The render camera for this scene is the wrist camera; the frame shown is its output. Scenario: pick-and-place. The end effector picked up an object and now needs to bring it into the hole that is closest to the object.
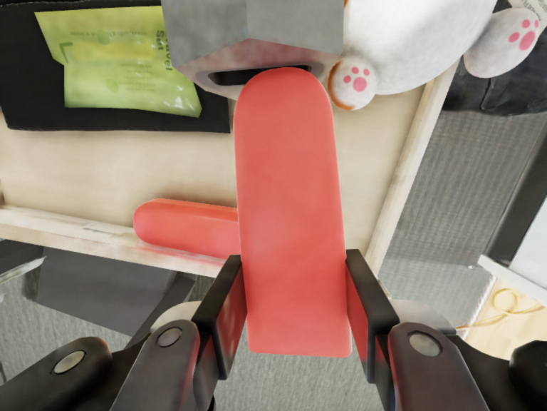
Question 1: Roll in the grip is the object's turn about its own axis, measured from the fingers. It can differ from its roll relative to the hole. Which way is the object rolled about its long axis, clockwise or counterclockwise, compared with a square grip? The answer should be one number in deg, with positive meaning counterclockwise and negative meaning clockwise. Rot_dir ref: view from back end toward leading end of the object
2

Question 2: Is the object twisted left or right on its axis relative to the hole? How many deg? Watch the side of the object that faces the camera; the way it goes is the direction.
6° left

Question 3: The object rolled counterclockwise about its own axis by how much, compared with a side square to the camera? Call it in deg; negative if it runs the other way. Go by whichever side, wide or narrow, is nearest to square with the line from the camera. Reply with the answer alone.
5

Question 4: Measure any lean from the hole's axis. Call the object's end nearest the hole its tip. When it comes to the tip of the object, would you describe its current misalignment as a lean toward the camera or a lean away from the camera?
Away

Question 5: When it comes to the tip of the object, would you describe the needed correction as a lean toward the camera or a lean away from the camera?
Toward

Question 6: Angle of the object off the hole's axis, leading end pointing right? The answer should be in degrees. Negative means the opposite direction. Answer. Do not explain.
-1

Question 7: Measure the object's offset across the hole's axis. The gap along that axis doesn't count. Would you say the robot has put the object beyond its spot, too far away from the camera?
No

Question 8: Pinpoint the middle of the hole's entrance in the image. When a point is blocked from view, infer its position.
x=260, y=76

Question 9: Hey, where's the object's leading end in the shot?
x=278, y=74

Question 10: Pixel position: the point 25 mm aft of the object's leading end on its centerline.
x=283, y=146

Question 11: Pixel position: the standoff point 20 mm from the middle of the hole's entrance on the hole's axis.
x=264, y=133

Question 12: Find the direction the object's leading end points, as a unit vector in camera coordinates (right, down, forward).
[-0.08, -0.98, -0.15]

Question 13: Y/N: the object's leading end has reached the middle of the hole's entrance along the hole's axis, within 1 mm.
Yes

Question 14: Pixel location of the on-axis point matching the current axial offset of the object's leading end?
x=260, y=78

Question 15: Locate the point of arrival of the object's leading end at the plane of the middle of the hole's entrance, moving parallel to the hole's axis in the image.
x=278, y=73
